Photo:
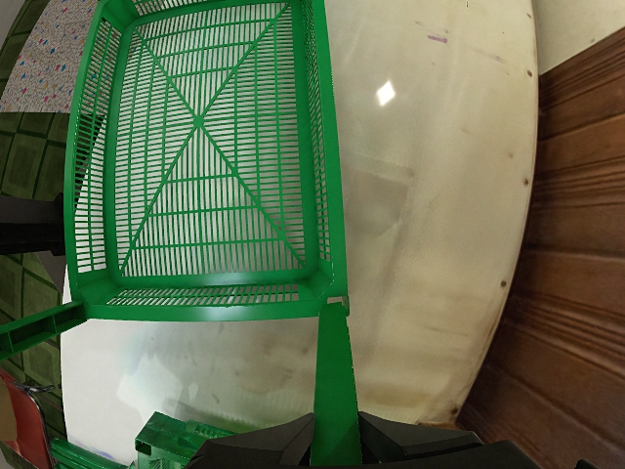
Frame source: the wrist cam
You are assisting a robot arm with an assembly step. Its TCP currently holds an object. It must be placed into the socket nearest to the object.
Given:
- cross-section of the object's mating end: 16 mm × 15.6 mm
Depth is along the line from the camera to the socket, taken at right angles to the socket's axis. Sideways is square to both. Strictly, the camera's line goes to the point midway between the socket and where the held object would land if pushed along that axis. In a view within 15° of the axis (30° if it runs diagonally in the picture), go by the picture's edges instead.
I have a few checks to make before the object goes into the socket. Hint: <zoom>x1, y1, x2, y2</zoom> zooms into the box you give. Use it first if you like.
<zoom>290, 270, 390, 370</zoom>
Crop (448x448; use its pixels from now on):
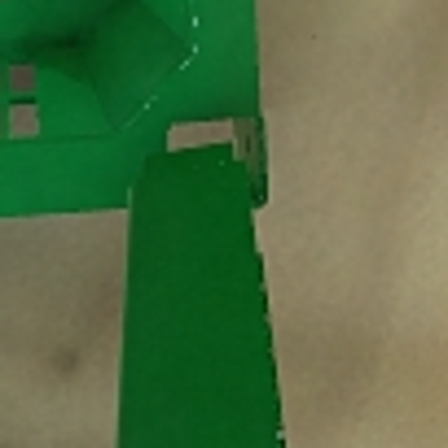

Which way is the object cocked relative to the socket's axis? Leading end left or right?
Right

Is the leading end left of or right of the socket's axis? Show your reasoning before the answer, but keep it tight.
Leading end at (194, 188), socket at (214, 164)
Gap along the axis ≈ 13.0 mm
Pushed straight in, it lands at (184, 168)
Its miss has a component of 28.2 px left
Scale that way ≈ 5.64 px/mm
Offset = 28.2 / 5.64 = 5.0 mm
=> Left

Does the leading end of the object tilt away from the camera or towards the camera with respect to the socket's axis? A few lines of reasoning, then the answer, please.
Leading end at (194, 188)
50 mm back along its center line: (201, 355)
If it were straight, that would be at (243, 288)
The difference has a component of 43.9 px away from the camera
At about 6.72 px/mm, that's 43.9 / 6.72 = 6.5 mm
Its rear end leans asin(6.5 / 50) = 7° that way, so its leading end points towards the camera
=> Towards

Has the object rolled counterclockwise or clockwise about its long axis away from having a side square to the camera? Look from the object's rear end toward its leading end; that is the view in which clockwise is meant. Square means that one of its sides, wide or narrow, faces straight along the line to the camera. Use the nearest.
Counterclockwise

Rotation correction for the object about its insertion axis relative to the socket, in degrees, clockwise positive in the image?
+7

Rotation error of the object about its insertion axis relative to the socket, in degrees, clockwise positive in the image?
-7
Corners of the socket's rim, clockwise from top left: (166, 125), (257, 117), (261, 203), (171, 211)
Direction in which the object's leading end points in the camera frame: [0.04, -0.22, 0.97]
